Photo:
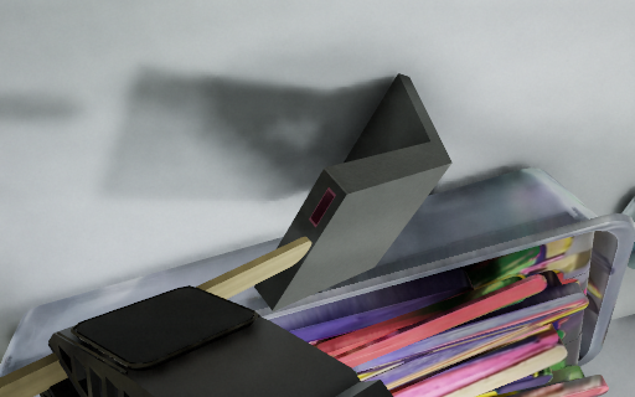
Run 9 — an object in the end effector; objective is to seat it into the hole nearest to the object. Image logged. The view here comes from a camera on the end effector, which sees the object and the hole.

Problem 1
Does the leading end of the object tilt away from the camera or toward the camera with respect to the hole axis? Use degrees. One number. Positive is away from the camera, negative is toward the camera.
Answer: 2
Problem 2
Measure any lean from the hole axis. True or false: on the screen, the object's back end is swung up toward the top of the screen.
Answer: False
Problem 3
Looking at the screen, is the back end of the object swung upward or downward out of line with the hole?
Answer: downward
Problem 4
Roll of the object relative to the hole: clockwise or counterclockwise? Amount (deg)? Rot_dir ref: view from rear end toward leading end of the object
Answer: 1 degree clockwise
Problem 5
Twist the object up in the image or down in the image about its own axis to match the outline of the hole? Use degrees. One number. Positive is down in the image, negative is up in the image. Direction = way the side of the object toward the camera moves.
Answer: -1
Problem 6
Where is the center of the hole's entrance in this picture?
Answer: (322, 207)
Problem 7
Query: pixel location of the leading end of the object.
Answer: (306, 247)
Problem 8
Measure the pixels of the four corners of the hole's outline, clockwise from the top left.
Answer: (327, 189), (334, 196), (316, 225), (310, 217)
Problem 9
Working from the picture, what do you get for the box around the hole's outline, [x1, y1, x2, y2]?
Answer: [310, 189, 334, 225]
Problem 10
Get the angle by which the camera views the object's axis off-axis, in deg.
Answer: 45
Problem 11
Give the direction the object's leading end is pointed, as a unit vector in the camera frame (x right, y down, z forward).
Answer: [0.62, -0.26, 0.74]
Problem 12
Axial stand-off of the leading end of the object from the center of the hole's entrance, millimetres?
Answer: 8.1 mm
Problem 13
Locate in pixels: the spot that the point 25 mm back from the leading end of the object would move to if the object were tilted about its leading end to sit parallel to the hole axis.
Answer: (227, 275)
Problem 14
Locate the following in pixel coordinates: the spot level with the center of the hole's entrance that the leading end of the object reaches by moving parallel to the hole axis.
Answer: (328, 239)
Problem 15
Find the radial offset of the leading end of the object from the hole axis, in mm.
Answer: 8.2
